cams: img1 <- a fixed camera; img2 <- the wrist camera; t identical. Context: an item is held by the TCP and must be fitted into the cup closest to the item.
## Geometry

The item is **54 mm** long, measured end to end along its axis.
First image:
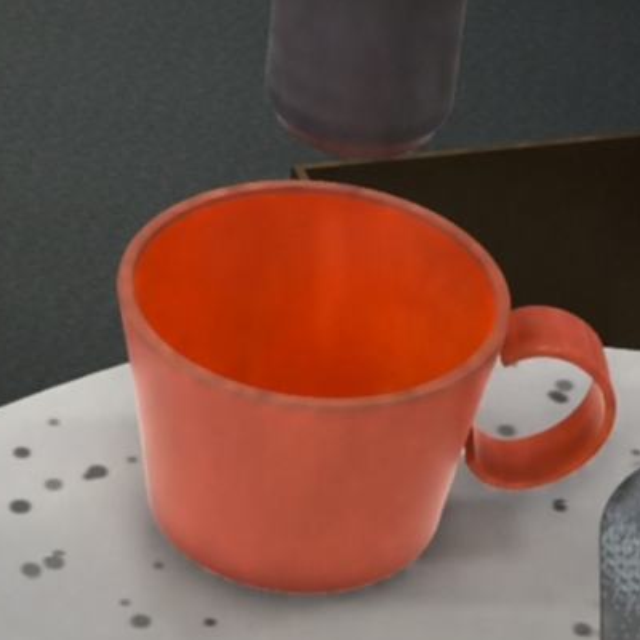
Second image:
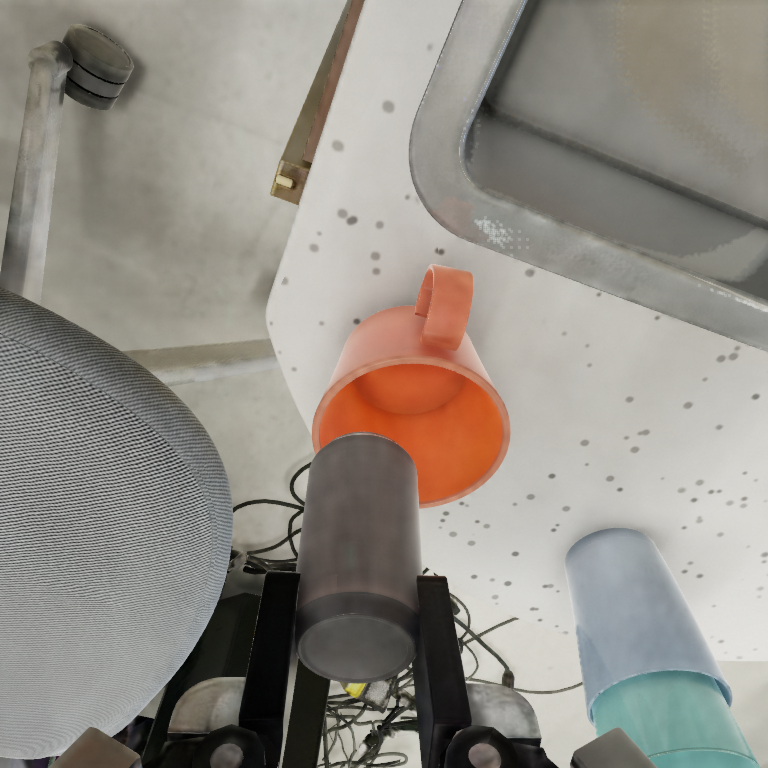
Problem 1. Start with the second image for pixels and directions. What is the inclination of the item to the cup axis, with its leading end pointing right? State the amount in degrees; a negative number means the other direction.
-0.2
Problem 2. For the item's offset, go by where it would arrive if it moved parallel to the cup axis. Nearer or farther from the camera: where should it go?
farther
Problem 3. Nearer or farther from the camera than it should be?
nearer
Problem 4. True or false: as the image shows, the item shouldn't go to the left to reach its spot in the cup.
True
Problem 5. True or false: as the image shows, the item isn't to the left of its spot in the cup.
False
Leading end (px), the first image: (356, 115)
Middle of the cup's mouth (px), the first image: (315, 286)
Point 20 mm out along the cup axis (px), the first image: (326, 172)
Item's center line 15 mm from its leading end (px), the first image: (366, 27)
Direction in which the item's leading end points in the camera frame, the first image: [-0.08, 0.82, 0.57]
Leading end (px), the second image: (363, 466)
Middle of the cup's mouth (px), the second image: (410, 440)
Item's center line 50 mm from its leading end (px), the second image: (356, 634)
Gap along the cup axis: 20.8 mm
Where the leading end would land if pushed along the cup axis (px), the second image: (365, 416)
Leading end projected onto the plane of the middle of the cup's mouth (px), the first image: (344, 231)
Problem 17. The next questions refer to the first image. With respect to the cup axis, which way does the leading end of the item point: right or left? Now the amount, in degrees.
Left, 0.2°
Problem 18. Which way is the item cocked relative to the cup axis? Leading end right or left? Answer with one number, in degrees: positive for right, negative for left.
-0.2
